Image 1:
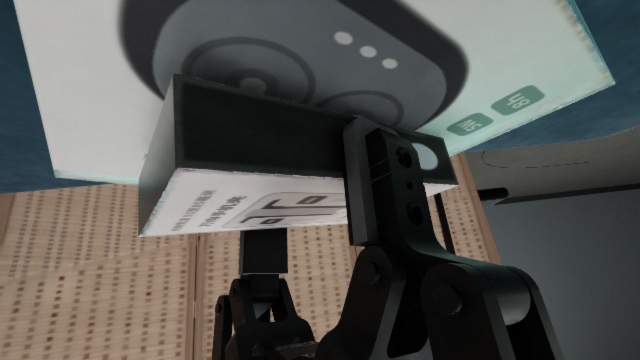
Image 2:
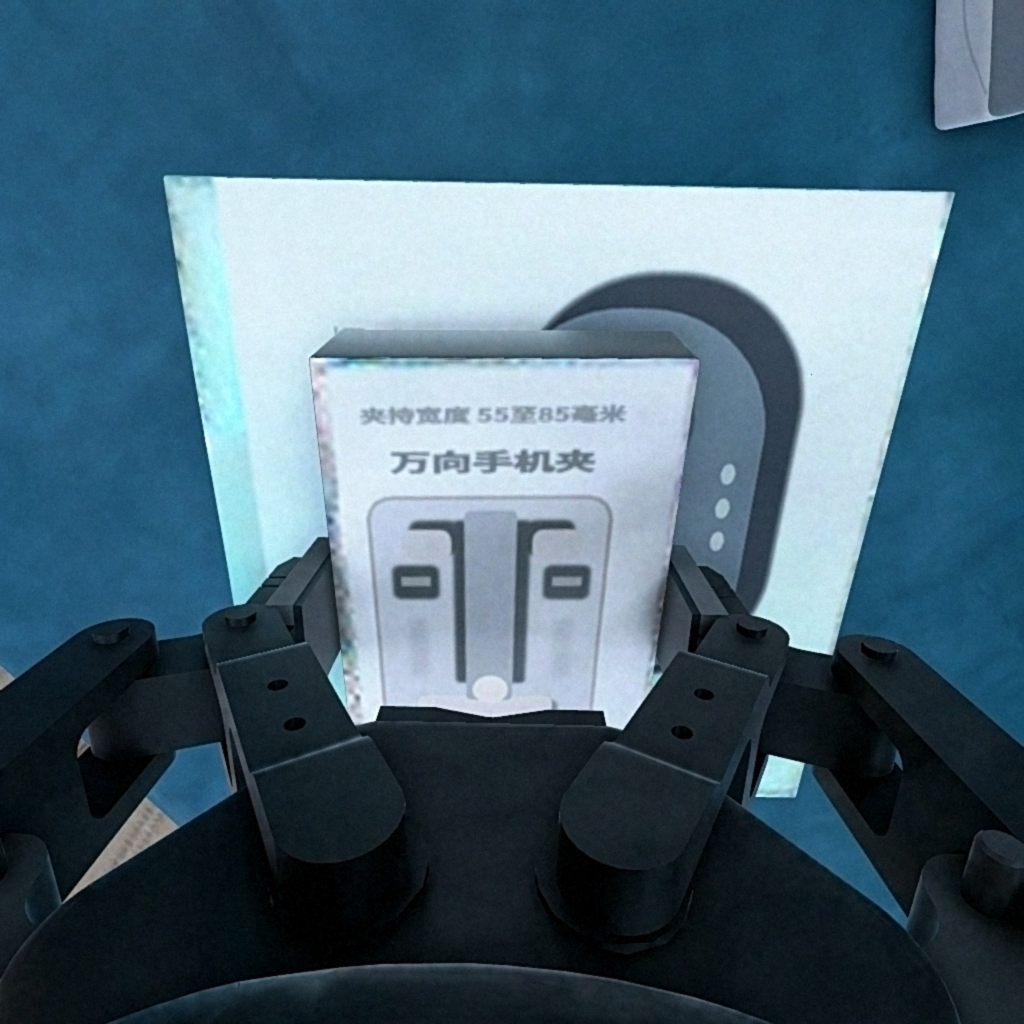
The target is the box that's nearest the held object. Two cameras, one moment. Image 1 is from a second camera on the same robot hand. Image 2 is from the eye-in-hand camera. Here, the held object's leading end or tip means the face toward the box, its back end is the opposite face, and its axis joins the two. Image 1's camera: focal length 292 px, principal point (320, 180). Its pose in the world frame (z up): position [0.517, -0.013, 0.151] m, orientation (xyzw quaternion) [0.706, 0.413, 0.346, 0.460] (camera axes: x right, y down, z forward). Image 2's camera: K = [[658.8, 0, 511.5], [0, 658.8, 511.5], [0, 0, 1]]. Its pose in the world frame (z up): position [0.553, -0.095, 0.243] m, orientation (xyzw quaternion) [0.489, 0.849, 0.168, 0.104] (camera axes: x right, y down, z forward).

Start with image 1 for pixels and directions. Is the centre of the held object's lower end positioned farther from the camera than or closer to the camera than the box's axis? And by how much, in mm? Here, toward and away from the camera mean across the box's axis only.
9 mm farther
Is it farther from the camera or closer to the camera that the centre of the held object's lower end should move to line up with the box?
closer
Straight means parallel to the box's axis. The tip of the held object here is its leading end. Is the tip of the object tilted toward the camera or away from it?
toward
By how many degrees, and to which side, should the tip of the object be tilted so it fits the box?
3.9° to the right
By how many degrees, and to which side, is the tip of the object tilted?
3.9° to the left
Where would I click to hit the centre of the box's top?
(310, 134)
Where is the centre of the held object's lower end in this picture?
(300, 157)
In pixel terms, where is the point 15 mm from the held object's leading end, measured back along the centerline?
(305, 191)
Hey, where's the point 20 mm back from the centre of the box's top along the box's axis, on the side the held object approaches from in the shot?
(315, 181)
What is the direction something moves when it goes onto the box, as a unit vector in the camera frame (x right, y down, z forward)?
[-0.11, -0.93, 0.34]
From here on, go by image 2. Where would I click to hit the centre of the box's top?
(541, 545)
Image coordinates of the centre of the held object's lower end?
(499, 559)
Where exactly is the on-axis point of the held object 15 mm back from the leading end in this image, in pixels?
(497, 594)
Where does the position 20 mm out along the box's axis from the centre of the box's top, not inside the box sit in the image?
(544, 584)
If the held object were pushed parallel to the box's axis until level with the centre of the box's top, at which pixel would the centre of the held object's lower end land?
(500, 549)
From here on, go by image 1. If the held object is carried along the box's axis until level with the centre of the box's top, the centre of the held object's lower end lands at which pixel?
(299, 146)
